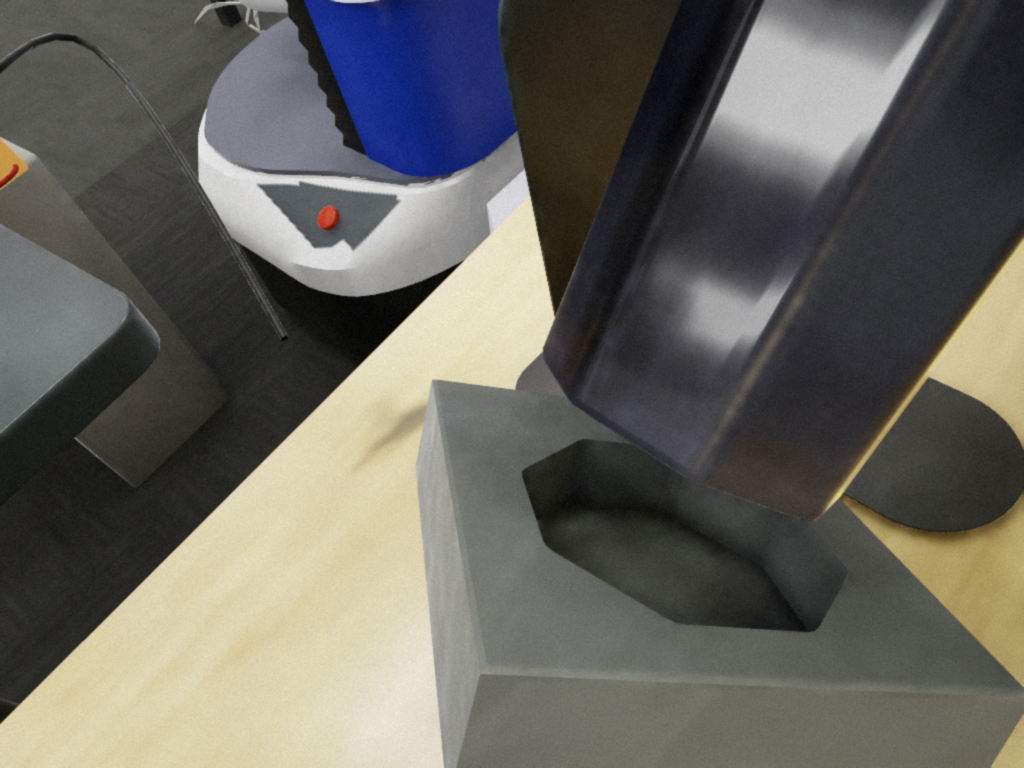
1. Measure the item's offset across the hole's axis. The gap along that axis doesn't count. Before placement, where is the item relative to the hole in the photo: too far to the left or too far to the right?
It's too far to the left.

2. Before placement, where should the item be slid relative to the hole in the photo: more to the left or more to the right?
It should be slid more to the right.

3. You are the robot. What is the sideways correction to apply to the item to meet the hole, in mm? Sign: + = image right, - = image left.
+4 mm

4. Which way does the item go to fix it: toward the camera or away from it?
Toward the camera, 1 mm.

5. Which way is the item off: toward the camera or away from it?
Away from the camera, 1 mm.

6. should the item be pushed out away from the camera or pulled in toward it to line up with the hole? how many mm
pulled in toward the camera, 1 mm

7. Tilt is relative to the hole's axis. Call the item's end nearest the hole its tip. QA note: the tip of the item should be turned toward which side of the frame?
Right

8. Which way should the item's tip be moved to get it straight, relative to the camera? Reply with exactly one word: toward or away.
away
